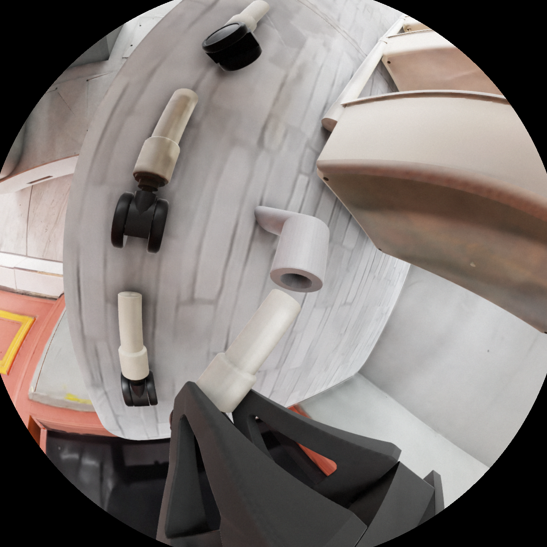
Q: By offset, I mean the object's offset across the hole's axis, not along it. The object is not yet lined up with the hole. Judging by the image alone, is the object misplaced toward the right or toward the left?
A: Toward the left
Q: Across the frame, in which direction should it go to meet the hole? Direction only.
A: right
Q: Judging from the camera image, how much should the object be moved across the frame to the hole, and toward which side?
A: 2 mm toward the right
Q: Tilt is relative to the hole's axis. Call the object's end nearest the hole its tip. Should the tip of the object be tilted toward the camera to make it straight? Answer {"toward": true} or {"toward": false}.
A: {"toward": false}
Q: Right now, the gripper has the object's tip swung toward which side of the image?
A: Right
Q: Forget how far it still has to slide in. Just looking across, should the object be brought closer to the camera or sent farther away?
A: farther away
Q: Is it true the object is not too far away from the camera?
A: Yes
